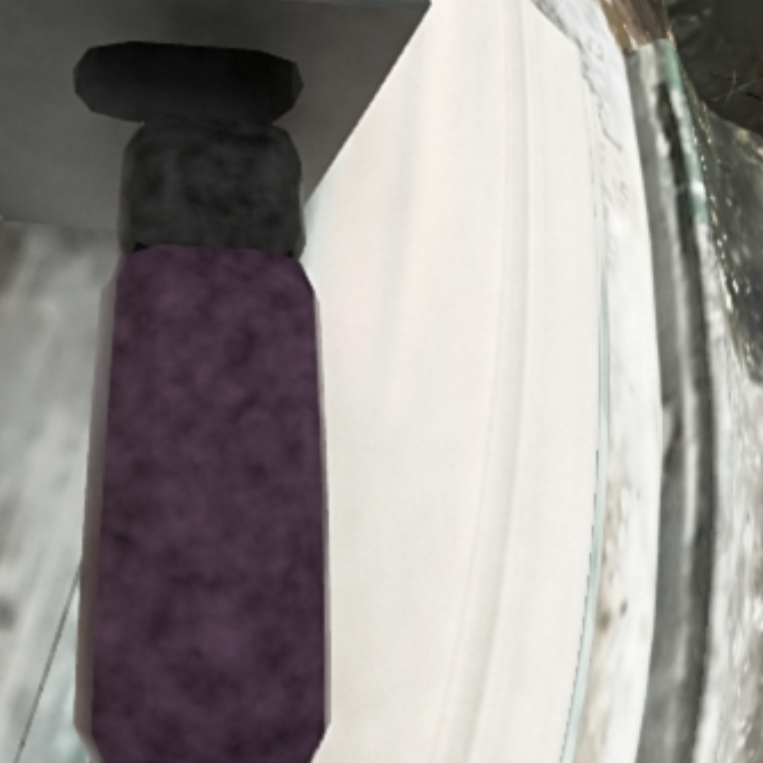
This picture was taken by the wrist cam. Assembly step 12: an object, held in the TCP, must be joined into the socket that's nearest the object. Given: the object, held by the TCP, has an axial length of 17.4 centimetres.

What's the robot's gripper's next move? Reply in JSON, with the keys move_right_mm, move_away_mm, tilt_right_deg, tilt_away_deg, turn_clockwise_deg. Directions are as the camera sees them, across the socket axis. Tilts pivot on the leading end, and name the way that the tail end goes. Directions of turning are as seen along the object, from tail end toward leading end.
{"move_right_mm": -2.5, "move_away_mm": -7.6, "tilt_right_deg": 0, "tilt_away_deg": 7, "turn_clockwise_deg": 0}
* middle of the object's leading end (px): (211, 134)
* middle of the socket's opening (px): (187, 89)
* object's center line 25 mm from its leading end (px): (207, 367)
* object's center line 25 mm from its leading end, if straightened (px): (206, 374)
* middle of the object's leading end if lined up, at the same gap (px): (187, 99)
